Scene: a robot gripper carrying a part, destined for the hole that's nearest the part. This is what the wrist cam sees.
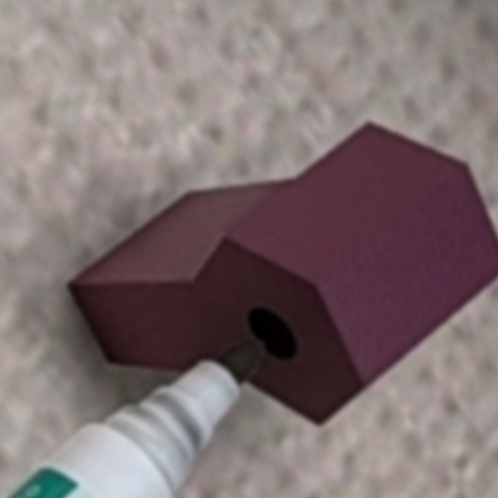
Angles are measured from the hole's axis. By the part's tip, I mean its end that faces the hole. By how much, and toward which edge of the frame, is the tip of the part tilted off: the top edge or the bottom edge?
4° toward the top edge
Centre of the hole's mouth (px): (272, 333)
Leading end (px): (259, 342)
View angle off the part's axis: 60°
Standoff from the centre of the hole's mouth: 2.7 mm
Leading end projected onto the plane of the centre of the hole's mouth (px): (272, 331)
